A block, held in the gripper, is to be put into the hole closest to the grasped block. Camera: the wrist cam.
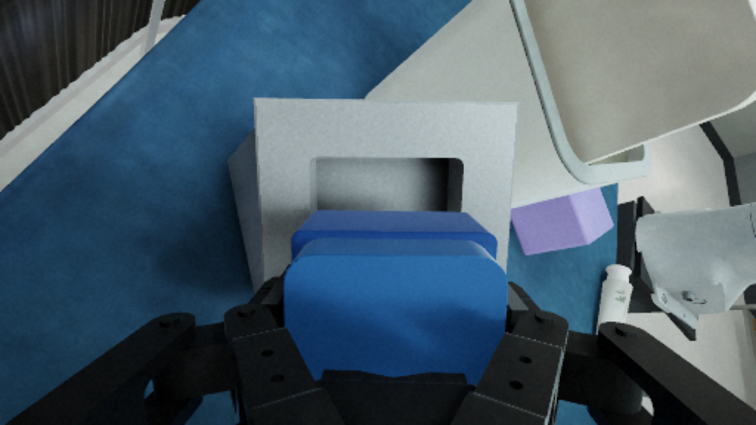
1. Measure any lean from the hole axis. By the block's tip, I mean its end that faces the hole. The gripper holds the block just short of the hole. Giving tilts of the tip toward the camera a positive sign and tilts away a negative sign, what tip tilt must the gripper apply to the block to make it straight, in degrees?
+1.7°
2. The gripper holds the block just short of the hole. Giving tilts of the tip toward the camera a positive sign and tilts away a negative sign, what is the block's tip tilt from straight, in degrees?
-1.7°
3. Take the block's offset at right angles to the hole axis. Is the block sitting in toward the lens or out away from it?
out
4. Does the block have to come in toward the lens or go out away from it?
in
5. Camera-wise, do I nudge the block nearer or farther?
nearer
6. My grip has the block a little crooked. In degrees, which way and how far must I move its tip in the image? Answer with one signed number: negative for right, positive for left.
3.3°
